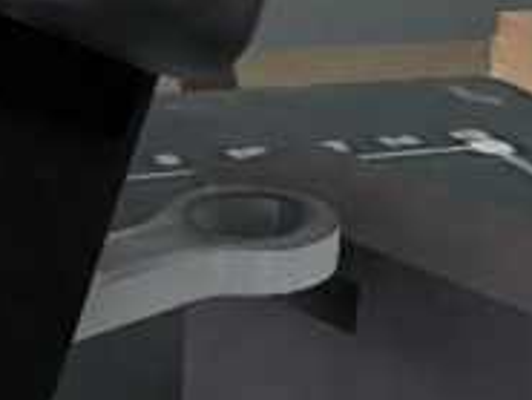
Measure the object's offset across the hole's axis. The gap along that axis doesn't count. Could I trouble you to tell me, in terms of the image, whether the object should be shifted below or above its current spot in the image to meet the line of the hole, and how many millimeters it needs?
Below, 4.9 mm
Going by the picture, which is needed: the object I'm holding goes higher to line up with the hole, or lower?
lower
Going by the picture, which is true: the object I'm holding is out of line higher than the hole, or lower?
higher
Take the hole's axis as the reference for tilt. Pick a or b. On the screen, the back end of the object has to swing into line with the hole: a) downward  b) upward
a
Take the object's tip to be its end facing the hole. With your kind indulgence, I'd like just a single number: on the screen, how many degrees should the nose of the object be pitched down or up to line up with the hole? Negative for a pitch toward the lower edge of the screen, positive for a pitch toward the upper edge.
+2°
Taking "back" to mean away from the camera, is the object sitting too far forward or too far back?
too far forward
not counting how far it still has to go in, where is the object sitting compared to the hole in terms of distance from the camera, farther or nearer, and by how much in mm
nearer, 7.8 mm
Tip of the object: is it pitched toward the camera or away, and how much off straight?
Toward, 3°
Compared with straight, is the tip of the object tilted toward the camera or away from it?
The tip is tilted 3° toward the camera.
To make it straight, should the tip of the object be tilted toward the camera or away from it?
The tip should be tilted 3° away from the camera.
